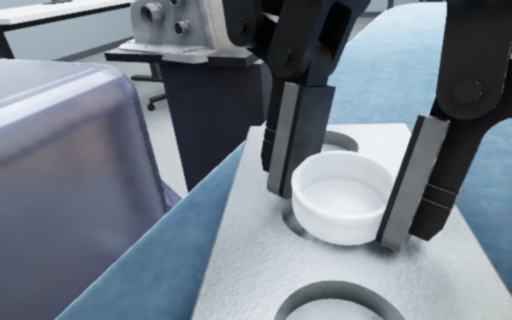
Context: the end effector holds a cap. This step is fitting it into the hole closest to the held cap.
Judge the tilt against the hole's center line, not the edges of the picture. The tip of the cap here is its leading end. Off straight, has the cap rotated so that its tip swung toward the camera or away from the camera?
Away from the camera
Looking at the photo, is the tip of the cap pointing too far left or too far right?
It's pointing too far left.
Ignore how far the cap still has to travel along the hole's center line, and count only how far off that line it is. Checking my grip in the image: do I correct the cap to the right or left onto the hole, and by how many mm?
Left, 4 mm
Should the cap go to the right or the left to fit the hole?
It should go to the left.
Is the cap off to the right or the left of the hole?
It's off to the right.
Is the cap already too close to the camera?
Yes
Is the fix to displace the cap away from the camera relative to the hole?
Yes
